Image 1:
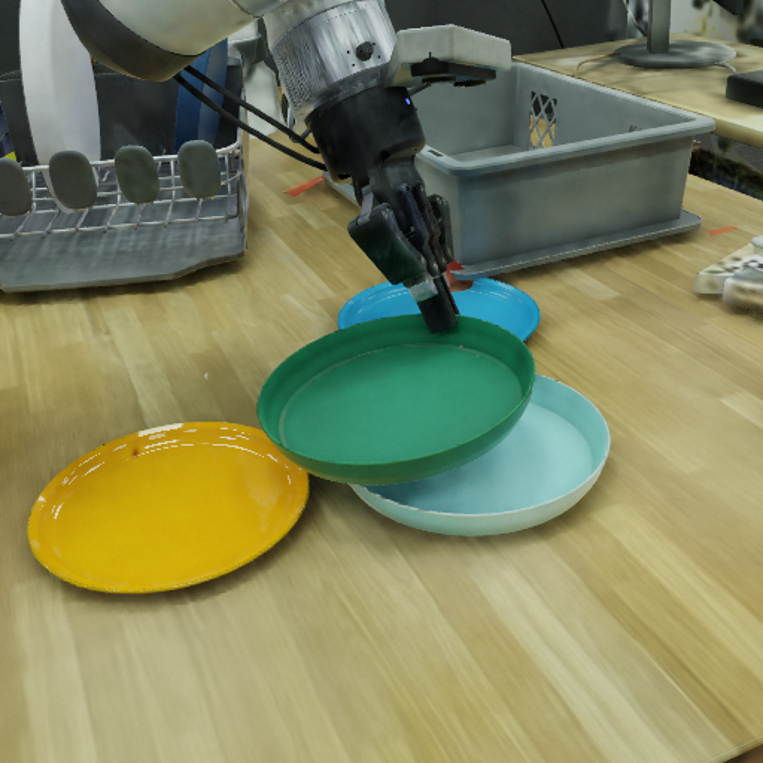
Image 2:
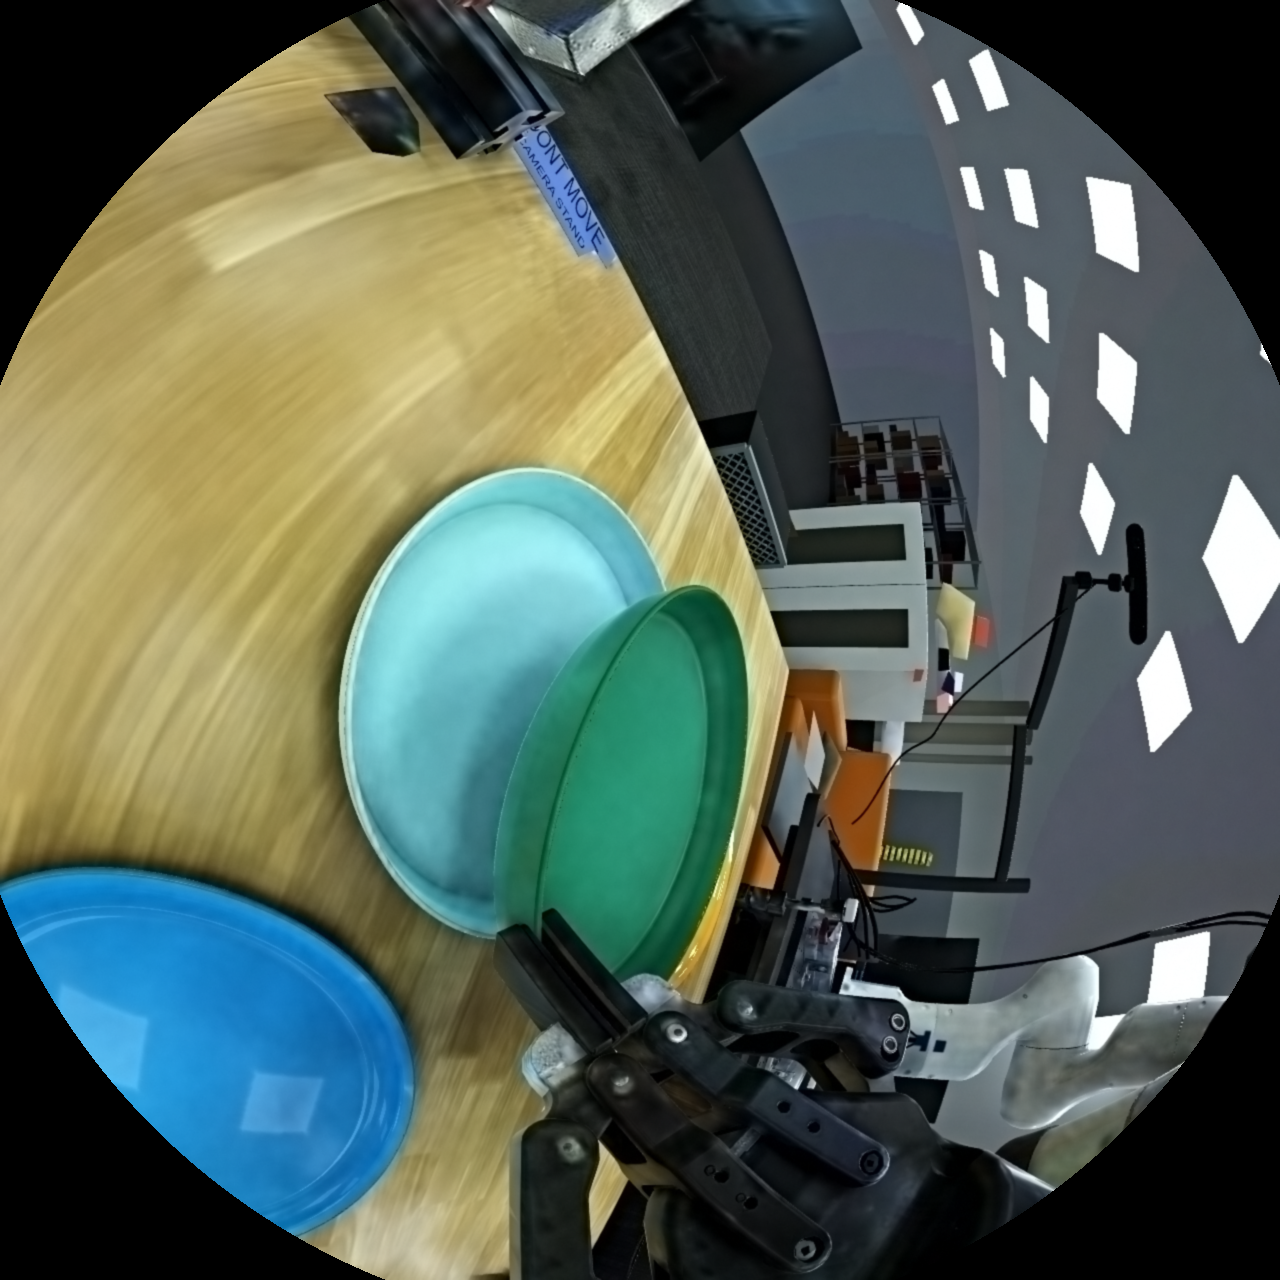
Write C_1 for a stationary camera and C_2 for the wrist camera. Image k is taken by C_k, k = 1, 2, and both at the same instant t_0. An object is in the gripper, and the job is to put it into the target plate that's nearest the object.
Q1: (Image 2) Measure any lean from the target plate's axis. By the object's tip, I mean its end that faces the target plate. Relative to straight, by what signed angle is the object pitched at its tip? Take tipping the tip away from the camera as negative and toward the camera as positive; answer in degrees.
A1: +5.6°
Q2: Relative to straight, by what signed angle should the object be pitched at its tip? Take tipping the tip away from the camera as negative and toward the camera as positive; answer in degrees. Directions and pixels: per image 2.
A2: -5.6°
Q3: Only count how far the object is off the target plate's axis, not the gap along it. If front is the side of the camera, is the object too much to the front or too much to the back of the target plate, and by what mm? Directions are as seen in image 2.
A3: Too much to the back, 30.1 mm.
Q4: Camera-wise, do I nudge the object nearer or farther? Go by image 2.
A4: nearer
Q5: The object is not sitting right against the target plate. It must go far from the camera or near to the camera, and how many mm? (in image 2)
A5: Near to the camera, by 30.1 mm.
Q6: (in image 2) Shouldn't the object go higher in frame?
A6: Yes
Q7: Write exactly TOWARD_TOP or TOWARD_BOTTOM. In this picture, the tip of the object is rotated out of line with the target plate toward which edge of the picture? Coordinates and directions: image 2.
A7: TOWARD_TOP
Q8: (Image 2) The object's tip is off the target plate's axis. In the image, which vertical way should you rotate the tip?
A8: Down
